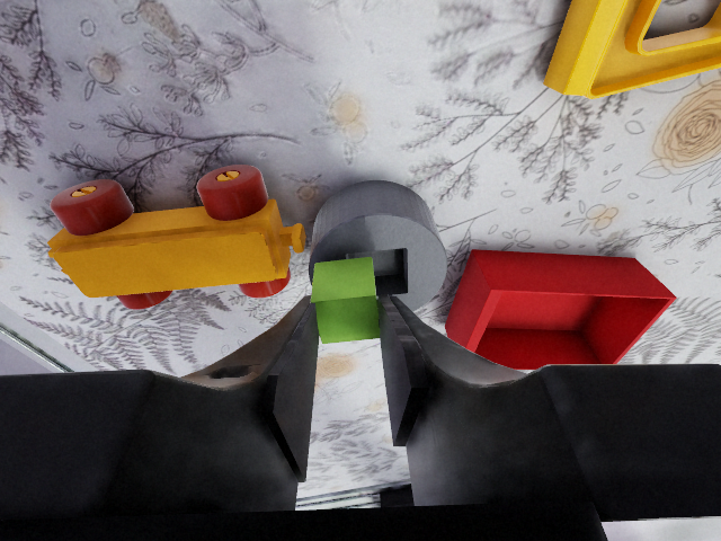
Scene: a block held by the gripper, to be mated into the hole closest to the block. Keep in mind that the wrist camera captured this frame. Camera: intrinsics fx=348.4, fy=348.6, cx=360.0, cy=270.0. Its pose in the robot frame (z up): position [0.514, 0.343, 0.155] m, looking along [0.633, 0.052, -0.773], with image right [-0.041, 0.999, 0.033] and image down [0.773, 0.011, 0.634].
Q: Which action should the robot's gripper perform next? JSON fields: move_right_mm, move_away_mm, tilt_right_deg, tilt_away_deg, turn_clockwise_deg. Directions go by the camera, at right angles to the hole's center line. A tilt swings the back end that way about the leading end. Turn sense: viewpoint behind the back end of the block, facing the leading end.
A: {"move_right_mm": 14.4, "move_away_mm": 1.1, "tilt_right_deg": 0, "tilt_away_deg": 1, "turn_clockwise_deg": 1}
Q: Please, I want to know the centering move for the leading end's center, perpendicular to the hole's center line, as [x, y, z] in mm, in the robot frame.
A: [-0.2, 14.5, 0.0]
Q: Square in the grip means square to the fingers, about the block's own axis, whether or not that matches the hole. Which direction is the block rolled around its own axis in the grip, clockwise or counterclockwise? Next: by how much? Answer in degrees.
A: Counterclockwise, 7°
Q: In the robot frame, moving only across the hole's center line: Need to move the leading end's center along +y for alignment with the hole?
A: Yes
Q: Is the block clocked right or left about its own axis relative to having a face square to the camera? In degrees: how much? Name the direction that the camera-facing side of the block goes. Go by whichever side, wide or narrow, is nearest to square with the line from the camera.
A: Left, 7°
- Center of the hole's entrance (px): (378,274)
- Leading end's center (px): (346,280)
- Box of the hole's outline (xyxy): [345, 247, 408, 298]
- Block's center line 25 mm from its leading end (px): (347,321)
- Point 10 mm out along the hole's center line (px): (379,289)
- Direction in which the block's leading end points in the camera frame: [-0.04, -0.62, 0.78]
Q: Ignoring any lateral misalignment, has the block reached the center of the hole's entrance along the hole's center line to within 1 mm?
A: No
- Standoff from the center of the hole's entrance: 4.4 mm
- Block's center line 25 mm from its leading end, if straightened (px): (347,322)
